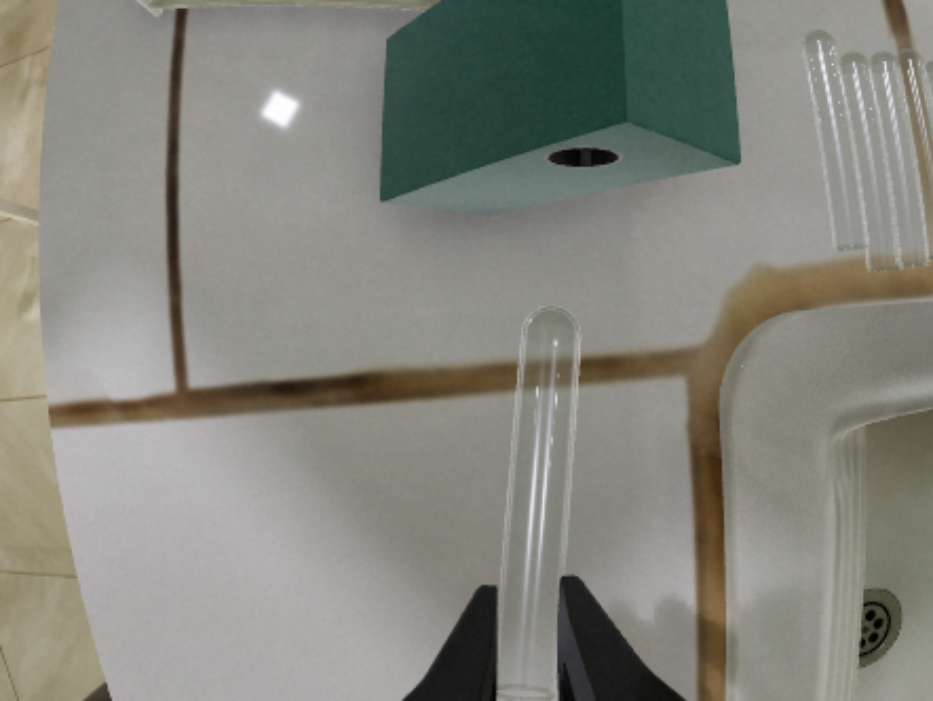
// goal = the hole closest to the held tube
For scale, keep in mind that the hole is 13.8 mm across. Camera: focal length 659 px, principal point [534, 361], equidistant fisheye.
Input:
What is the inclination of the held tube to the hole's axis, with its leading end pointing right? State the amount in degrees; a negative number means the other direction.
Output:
4
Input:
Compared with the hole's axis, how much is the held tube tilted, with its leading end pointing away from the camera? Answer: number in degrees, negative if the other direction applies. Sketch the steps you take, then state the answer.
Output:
If it were straight, the held tube would be seen about 87° from end-on
It's seen about 69° from end-on
Its rear end leans 87 - 69 = 18° towards the camera, so its leading end points away from the camera
Final answer: 18
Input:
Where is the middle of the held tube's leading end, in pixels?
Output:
[553, 307]
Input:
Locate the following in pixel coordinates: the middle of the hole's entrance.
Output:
[583, 157]
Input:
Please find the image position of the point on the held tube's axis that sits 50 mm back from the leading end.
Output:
[532, 573]
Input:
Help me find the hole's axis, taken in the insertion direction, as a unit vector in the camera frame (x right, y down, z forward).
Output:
[-0.01, -1.00, -0.03]
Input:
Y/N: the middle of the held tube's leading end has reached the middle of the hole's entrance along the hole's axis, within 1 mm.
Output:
No
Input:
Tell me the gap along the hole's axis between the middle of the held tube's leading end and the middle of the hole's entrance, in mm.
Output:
29.1 mm
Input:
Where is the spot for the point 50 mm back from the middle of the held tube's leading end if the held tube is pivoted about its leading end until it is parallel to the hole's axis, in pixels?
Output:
[554, 559]
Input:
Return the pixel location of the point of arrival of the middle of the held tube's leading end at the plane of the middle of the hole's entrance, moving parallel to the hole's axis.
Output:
[551, 160]
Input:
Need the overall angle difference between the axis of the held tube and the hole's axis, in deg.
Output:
19 degrees
